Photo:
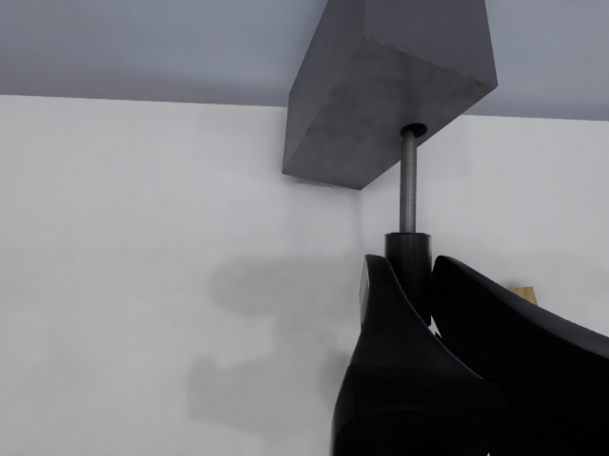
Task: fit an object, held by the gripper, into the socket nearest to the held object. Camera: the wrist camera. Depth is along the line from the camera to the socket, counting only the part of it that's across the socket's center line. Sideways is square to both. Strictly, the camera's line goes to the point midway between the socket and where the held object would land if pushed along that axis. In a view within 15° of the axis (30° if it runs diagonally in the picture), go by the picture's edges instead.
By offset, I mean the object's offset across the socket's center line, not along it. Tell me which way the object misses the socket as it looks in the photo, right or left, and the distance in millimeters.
Left, 1.6 millimeters
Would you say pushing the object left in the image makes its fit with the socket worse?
Yes
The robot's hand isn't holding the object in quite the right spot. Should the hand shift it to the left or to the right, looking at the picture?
It should shift it to the right.
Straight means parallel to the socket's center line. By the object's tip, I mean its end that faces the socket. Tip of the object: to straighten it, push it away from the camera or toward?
Away
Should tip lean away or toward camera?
away
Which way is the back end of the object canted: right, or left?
It's canted left.
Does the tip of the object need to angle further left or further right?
Further left
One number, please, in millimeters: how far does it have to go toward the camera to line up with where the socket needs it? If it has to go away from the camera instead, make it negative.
-1.9 mm
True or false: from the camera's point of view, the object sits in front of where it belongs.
True
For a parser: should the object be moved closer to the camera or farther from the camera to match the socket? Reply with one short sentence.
It should be moved farther from the camera.
